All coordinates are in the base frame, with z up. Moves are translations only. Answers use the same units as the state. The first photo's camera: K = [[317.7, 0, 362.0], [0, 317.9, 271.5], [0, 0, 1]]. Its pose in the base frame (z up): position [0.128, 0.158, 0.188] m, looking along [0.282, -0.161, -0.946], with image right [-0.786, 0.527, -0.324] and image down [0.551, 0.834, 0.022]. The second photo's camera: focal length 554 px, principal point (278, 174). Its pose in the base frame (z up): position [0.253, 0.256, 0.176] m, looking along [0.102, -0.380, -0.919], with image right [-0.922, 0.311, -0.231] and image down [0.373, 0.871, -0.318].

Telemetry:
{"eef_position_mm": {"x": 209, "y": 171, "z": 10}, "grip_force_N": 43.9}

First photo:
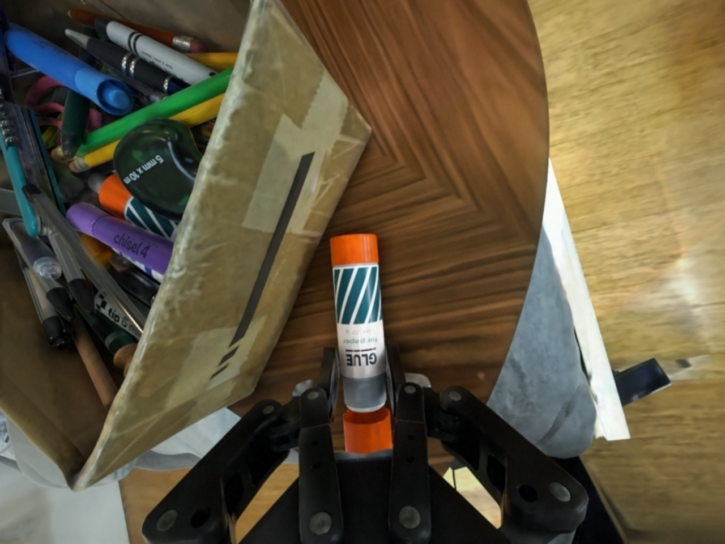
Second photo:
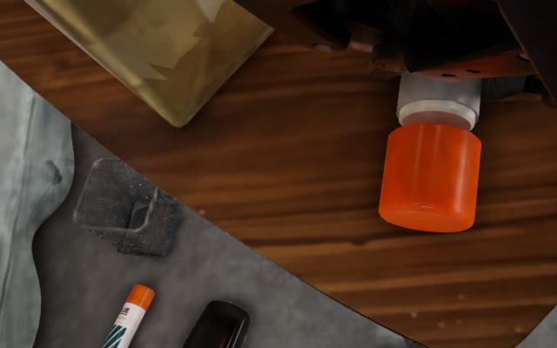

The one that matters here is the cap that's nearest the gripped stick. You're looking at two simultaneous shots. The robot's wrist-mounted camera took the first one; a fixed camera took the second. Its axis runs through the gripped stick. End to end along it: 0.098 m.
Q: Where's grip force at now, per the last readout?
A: 43.9 N
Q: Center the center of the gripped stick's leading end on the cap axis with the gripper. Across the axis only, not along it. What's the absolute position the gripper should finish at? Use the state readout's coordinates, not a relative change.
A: {"x": 209, "y": 171, "z": 10}
